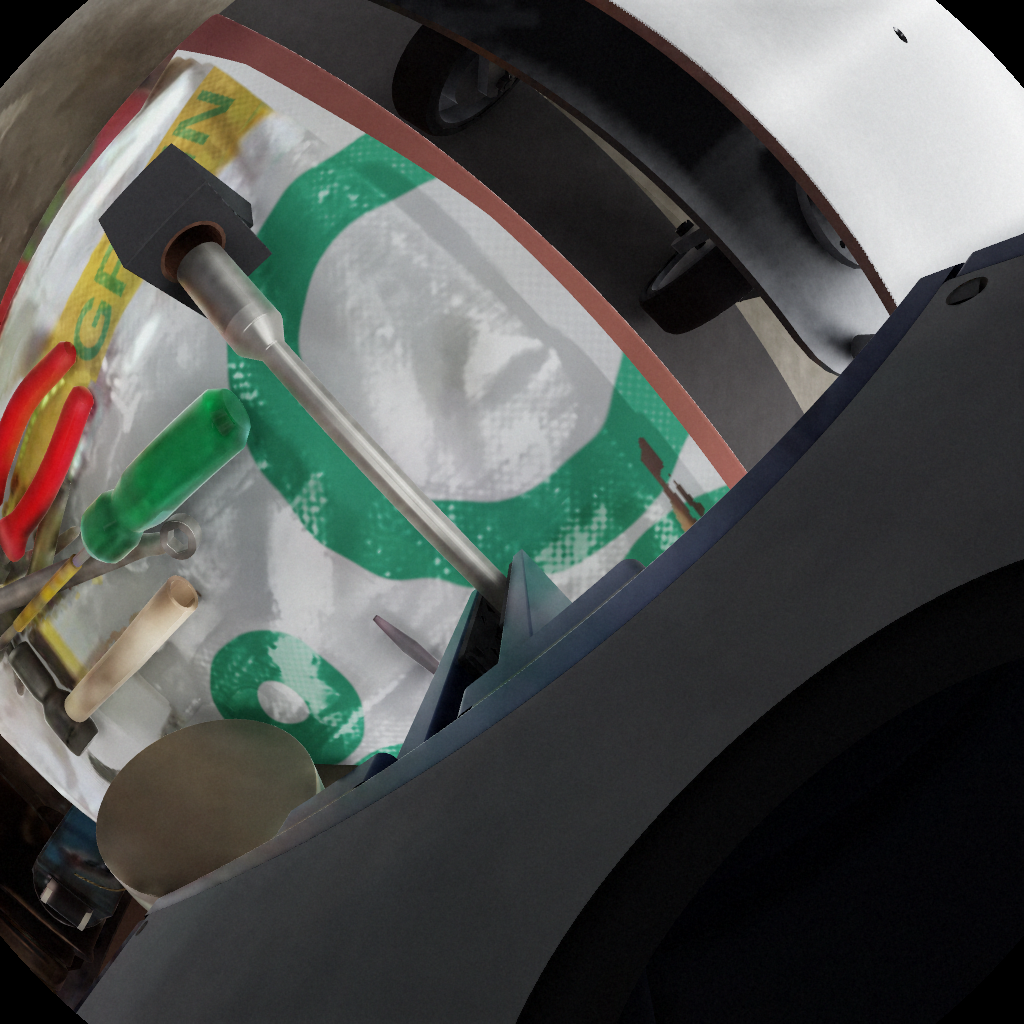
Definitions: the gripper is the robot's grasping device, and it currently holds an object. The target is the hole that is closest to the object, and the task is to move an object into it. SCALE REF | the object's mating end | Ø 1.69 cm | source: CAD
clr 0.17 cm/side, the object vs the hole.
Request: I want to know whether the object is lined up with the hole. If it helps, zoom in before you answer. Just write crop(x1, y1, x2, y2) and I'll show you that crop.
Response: crop(130, 180, 320, 370)
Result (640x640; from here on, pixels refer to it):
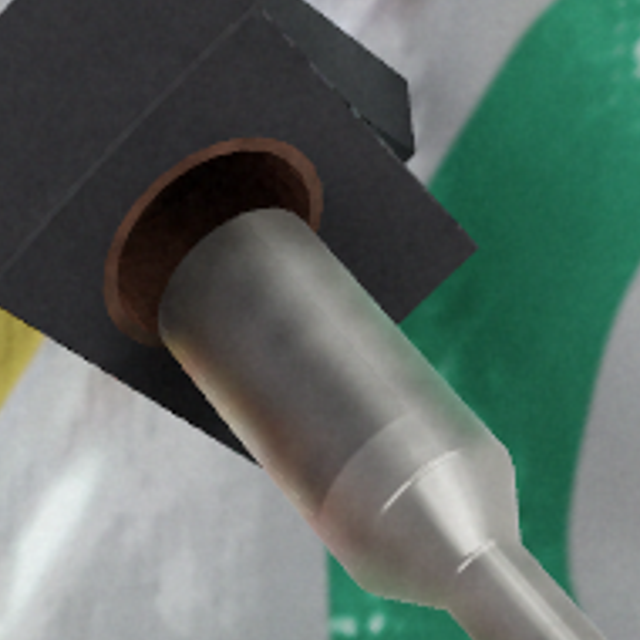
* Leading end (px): (232, 280)
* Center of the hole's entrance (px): (214, 245)
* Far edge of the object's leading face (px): (263, 321)
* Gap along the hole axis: 2.9 mm
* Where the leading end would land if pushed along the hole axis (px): (221, 265)
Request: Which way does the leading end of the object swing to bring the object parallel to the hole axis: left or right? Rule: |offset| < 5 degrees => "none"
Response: none
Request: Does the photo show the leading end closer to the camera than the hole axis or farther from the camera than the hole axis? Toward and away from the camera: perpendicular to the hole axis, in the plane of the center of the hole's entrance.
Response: Farther
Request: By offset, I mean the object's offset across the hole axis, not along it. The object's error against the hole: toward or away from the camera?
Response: Away
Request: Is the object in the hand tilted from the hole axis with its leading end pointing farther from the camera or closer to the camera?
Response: Closer
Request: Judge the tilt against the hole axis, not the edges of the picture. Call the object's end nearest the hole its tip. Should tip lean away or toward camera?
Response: away
